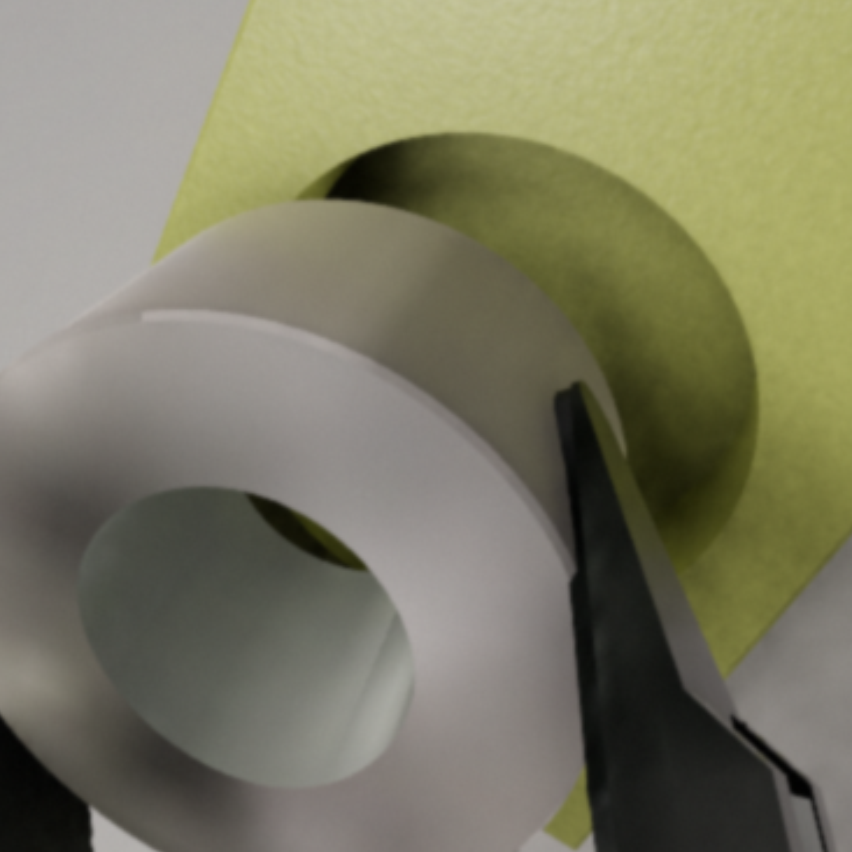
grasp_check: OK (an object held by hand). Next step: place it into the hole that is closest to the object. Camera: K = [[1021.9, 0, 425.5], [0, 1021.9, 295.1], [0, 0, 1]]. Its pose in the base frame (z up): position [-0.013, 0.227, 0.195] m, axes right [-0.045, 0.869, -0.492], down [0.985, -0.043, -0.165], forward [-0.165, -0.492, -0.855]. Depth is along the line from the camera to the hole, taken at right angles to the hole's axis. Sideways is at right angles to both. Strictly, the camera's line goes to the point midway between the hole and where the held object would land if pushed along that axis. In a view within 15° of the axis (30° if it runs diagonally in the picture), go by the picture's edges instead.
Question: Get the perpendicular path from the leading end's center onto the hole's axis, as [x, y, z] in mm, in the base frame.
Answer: [-3.4, 13.1, -0.7]

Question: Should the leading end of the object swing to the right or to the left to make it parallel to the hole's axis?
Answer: right

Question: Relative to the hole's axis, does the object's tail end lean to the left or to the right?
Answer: right

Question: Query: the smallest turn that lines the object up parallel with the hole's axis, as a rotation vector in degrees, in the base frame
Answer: [2, -2, -1]

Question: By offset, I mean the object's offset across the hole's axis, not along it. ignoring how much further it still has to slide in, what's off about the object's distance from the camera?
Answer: it's too far

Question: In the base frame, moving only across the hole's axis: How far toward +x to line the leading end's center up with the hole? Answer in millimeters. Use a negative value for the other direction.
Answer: -3.4

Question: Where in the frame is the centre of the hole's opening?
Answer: (475,399)

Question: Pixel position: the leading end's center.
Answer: (353,457)

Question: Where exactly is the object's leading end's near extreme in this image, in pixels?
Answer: (488,244)

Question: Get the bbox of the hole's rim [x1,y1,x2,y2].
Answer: [232, 132, 759, 624]

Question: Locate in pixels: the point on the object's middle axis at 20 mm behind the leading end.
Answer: (291,559)

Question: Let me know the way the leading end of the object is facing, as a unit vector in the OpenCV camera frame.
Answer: [0.25, -0.36, 0.90]

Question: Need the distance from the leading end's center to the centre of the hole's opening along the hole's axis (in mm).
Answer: 8.2

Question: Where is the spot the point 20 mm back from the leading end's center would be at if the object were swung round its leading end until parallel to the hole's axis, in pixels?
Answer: (282,554)

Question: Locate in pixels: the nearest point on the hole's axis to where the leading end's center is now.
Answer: (457,430)

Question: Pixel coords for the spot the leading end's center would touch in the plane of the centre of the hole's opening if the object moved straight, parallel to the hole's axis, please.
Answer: (377,425)
